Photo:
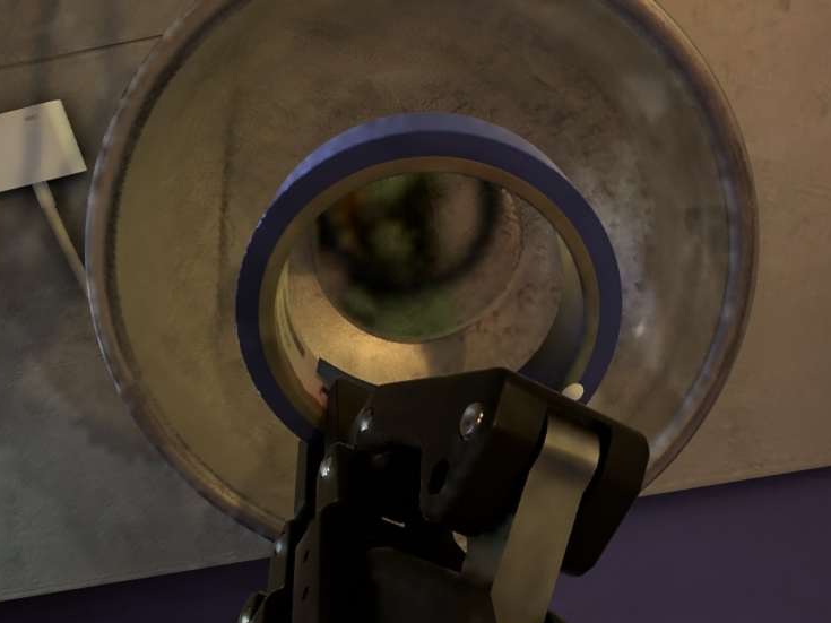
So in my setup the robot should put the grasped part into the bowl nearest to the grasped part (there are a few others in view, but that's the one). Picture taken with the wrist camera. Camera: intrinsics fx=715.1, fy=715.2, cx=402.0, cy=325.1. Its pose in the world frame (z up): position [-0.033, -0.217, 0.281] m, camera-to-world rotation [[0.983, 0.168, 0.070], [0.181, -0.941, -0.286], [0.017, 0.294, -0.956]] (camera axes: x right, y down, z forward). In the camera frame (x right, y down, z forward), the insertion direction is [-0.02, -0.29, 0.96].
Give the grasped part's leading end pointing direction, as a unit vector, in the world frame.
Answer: [-0.02, 0.15, -0.99]
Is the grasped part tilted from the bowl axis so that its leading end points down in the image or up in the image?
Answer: up
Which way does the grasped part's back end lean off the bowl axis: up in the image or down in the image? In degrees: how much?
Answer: 9° down
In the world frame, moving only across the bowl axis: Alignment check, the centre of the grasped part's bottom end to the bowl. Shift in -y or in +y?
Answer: -y
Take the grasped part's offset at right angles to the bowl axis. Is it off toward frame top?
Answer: Yes
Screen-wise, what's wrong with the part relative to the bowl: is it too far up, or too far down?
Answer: It's too far up on the screen.
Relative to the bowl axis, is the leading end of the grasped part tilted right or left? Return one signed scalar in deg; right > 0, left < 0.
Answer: 0
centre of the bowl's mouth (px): (424, 289)
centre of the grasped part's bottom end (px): (425, 288)
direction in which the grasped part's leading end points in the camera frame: [-0.01, -0.43, 0.90]
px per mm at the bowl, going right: 3.4
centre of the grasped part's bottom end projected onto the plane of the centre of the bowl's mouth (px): (422, 276)
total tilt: 9°
